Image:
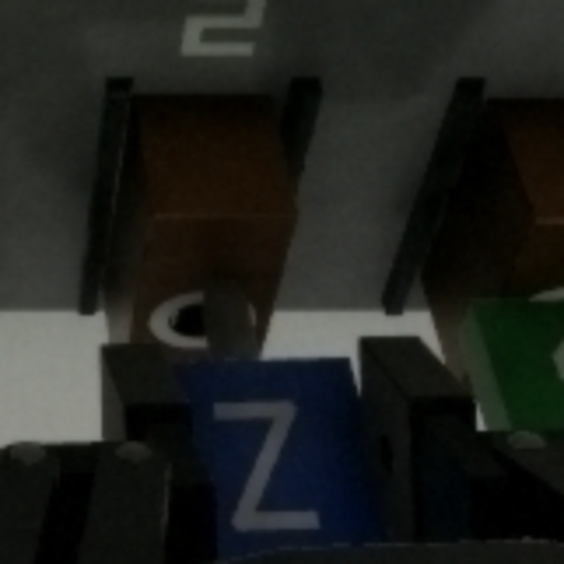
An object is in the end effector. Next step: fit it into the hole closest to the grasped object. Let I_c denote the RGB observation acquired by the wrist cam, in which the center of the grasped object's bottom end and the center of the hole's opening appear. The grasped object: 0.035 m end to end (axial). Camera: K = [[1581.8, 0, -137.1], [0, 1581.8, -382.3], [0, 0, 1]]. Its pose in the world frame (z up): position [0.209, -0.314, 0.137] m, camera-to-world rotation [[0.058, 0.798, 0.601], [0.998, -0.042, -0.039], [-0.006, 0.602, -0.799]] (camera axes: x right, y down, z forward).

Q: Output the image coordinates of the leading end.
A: [220, 287]
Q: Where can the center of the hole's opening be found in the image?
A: [202, 320]
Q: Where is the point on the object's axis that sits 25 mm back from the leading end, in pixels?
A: [262, 497]
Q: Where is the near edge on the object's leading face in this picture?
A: [219, 277]
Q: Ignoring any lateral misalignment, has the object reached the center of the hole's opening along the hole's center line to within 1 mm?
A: Yes
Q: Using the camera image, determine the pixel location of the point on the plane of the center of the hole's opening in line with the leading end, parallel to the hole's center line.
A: [219, 280]
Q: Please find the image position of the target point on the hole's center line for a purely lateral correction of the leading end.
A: [203, 326]
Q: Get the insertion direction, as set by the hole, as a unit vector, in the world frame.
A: [0.00, 0.00, -1.00]
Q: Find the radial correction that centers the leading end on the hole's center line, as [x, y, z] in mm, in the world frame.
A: [9.6, -1.5, 0.0]
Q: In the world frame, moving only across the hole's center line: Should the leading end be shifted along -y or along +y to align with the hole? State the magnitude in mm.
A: -y, 1.5 mm
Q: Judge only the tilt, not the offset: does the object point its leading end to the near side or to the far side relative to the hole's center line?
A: Near side
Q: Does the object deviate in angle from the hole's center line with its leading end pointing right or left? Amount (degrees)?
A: Left, 0.7°
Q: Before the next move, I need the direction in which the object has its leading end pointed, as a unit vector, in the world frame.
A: [-0.08, -0.03, -1.00]
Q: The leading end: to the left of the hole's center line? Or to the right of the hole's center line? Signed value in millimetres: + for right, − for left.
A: 3.1
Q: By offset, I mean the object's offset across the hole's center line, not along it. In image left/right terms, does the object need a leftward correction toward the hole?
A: Yes
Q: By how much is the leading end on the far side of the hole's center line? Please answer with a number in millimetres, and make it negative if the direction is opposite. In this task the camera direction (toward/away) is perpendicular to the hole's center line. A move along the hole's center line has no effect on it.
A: -9.2
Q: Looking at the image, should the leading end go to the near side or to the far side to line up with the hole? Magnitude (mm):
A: Far side, 9.2 mm
